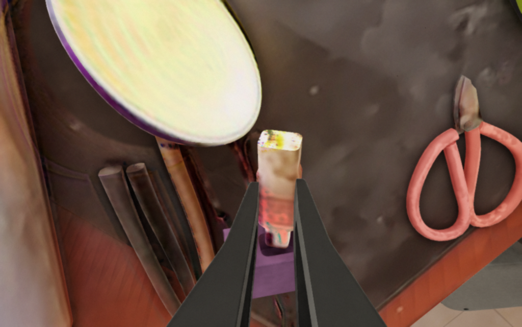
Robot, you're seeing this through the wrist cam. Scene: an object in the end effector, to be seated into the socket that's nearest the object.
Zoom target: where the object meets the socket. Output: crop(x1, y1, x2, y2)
crop(200, 140, 340, 280)
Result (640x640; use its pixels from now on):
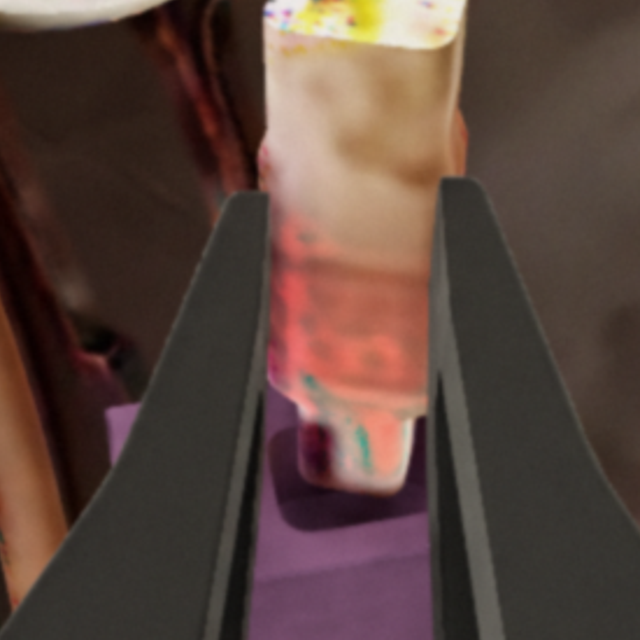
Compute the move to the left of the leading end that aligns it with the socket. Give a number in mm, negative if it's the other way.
-0.2
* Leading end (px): (357, 451)
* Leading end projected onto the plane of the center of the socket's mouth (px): (357, 469)
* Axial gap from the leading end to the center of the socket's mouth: 3.0 mm
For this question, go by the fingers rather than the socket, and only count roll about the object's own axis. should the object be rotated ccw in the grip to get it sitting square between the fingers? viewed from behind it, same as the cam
yes
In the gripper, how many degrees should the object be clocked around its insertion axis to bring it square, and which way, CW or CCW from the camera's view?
11° CCW
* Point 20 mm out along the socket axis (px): (358, 341)
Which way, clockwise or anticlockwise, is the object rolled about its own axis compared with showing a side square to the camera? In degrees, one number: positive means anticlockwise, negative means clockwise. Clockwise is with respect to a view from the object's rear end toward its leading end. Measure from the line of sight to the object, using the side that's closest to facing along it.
-11
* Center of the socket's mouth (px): (358, 468)
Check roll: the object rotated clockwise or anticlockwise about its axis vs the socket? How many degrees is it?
Clockwise, 24°
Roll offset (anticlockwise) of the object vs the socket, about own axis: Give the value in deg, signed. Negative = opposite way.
-24
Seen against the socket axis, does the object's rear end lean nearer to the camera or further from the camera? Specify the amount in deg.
0°
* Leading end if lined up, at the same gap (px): (358, 450)
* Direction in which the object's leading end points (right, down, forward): [0.03, 0.75, 0.66]
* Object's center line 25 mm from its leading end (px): (358, 286)
